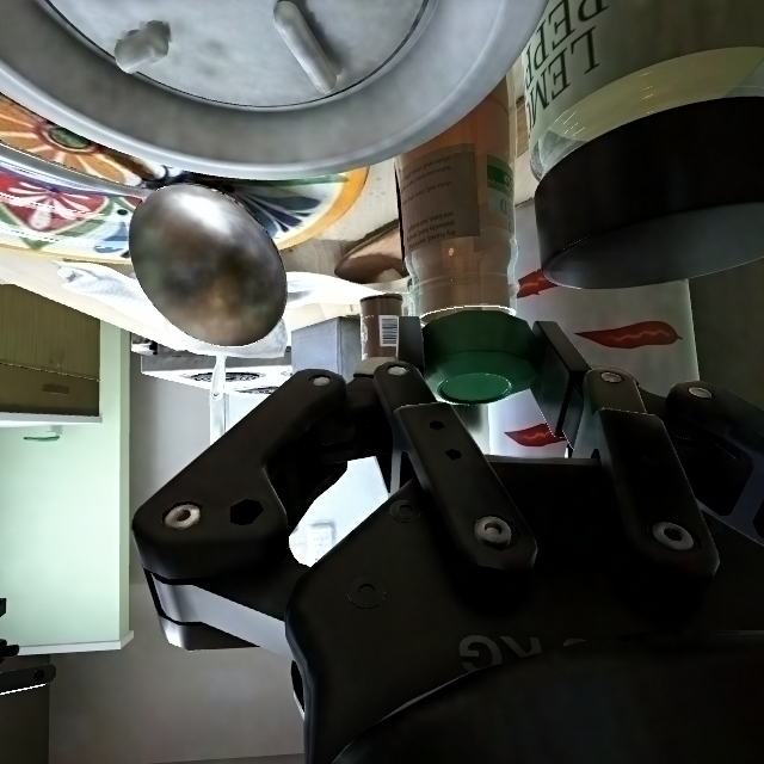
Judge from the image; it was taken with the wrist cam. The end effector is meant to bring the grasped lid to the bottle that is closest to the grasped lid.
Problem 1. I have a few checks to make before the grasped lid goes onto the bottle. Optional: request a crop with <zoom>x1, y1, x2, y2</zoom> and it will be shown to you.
<zoom>370, 240, 560, 430</zoom>
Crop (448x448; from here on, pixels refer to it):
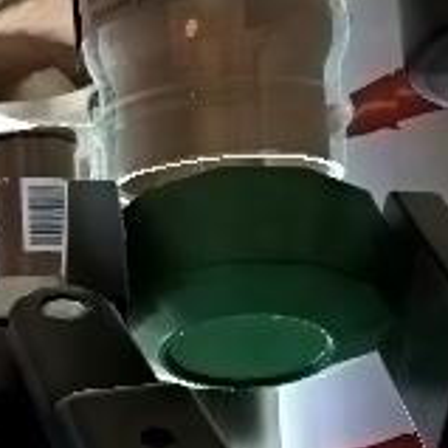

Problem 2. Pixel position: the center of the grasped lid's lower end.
(240, 244)

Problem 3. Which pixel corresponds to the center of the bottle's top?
(223, 184)

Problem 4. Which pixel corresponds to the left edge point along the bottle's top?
(104, 194)

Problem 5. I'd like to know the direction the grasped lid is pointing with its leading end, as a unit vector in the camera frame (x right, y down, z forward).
[0.03, -0.90, 0.44]

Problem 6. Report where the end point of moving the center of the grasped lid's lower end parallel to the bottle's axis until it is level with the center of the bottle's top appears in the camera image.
(236, 183)

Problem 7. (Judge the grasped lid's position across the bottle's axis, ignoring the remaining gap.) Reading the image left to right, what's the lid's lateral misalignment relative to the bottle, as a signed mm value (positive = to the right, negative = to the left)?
+1.8 mm

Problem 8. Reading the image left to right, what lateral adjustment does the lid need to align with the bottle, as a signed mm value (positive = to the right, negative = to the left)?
-1.8 mm

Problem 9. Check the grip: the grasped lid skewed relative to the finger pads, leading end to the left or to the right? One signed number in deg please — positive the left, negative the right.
0

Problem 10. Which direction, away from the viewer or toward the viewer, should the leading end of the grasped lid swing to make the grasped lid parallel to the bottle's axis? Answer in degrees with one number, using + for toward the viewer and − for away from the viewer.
21

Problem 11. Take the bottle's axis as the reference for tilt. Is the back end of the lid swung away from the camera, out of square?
No

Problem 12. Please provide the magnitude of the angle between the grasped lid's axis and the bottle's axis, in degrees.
21
